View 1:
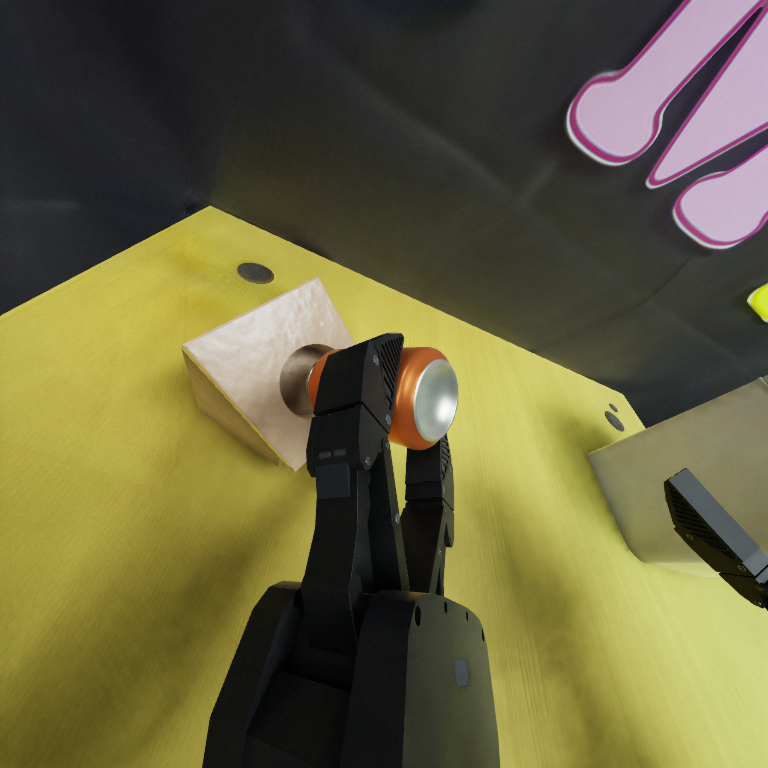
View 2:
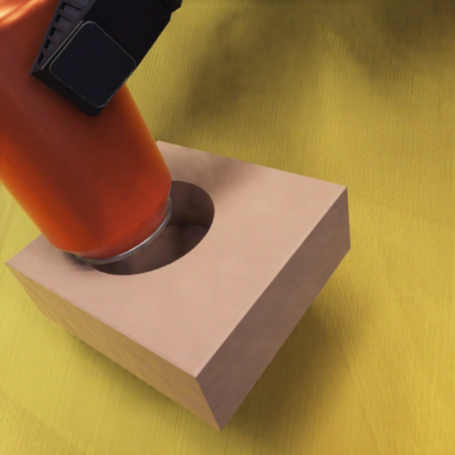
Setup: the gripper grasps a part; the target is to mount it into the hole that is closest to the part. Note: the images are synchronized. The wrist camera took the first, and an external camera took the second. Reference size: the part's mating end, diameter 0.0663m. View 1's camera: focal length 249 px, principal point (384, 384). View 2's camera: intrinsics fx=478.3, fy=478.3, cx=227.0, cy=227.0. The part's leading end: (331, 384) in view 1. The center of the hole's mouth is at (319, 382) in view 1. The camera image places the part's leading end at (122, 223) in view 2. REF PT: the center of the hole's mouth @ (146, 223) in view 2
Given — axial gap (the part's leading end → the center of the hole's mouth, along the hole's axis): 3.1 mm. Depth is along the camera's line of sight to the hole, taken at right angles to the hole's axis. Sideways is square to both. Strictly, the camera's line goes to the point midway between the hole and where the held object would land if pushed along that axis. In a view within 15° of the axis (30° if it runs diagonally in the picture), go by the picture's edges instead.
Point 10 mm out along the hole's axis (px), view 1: (324, 383)
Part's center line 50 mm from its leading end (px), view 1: (368, 390)
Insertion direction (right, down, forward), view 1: [-0.64, -0.06, 0.76]
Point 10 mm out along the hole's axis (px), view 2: (140, 208)
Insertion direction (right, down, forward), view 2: [0.21, 0.73, 0.65]
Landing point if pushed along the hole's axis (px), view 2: (124, 228)
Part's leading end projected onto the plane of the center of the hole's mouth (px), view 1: (330, 384)
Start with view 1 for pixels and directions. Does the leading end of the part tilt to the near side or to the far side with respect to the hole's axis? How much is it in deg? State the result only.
Near side, 7°
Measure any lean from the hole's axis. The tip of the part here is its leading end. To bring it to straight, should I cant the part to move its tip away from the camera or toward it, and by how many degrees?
Tip away from the camera, 7°
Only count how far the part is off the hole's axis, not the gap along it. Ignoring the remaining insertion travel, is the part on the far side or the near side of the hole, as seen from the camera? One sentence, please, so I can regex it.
It is on the far side.
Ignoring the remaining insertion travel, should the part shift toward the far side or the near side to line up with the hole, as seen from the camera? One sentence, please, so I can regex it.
It should shift toward the near side.
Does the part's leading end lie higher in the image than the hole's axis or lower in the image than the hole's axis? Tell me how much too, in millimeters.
Lower, 0.7 mm
